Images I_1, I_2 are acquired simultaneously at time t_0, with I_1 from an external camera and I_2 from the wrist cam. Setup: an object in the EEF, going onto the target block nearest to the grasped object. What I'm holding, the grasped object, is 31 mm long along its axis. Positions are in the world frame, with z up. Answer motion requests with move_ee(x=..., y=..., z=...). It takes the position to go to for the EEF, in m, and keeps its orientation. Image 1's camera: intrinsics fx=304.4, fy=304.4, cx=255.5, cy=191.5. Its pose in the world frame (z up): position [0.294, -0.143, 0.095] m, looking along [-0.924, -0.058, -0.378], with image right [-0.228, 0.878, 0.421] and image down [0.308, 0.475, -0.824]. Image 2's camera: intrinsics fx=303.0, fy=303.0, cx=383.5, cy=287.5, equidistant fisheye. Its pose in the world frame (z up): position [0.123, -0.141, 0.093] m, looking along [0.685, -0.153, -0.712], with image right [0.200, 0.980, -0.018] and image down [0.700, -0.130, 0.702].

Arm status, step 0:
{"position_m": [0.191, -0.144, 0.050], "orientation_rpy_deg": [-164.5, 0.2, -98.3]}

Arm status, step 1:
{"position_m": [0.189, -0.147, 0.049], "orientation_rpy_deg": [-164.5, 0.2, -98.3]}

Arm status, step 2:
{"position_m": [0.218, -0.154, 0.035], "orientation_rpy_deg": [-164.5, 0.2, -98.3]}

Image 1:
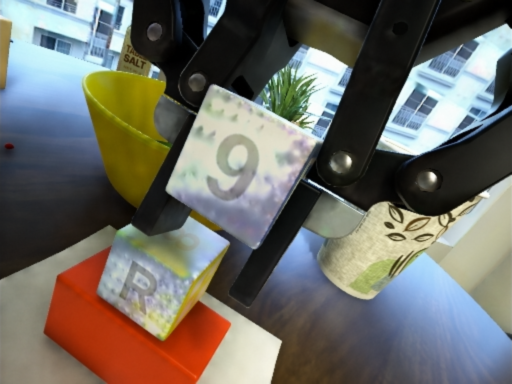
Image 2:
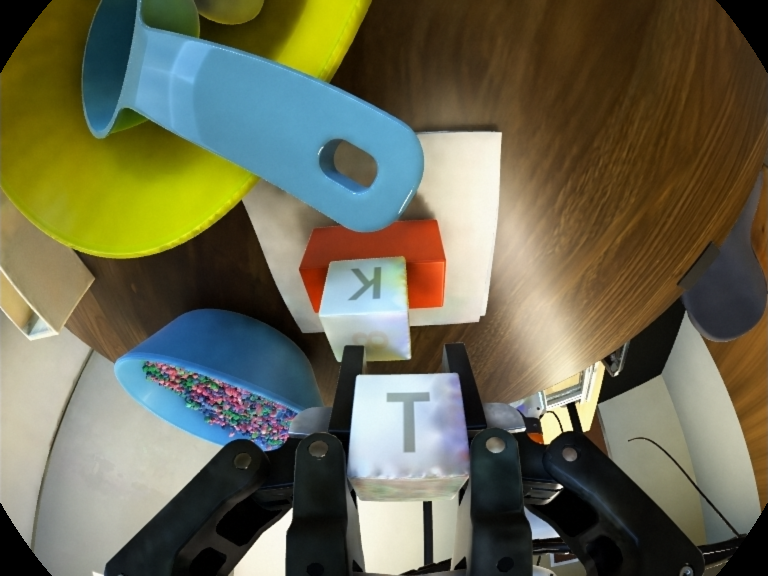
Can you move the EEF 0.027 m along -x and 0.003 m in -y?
move_ee(x=0.191, y=-0.157, z=0.035)
